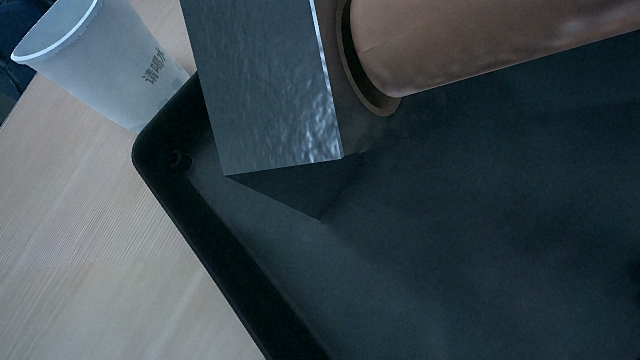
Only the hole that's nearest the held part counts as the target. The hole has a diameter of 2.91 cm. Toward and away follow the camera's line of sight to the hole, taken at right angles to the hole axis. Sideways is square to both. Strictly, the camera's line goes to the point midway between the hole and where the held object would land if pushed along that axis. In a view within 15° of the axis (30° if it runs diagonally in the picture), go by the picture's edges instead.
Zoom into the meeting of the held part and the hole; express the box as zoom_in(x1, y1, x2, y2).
zoom_in(290, 0, 510, 220)
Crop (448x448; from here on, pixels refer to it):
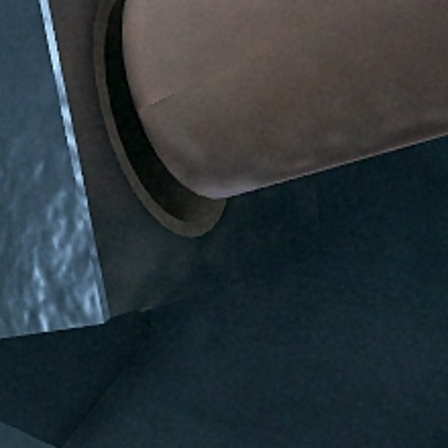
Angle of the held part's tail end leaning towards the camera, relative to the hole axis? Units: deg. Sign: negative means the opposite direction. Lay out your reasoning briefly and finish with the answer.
If it were straight, the held part would be seen about 66° from end-on
It's seen about 62° from end-on
Its tail end leans 66 - 62 = 4° towards the camera, so its leading end points away from the camera
=> +4
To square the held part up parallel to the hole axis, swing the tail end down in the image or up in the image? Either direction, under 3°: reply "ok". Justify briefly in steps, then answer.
Leading end at (191, 84)
20 mm back along its center line: (364, 5)
If it were straight, that would be at (368, 9)
The difference has a component of 5.0 px up in the image
At about 10.91 px/mm, that's 5.0 / 10.91 = 0.5 mm
Its tail end leans asin(0.5 / 20) = 1° that way, so its leading end points down in the image
=> ok
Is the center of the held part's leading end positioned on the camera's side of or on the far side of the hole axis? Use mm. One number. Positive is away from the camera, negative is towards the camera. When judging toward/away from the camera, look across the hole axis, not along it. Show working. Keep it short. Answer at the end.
Leading end at (191, 84), hole at (173, 108)
Gap along the axis ≈ 3.5 mm
Pushed straight in, it lands at (166, 95)
Its miss has a component of 3.4 px towards the camera
Scale that way ≈ 3.67 px/mm
Offset = 3.4 / 3.67 = 0.9 mm
=> -0.9
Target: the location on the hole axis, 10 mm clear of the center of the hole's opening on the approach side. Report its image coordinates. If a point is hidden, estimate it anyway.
(247, 78)
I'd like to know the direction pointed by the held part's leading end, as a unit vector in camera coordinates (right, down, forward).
[-0.70, 0.06, 0.71]
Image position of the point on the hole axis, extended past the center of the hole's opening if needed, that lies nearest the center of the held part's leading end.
(198, 98)
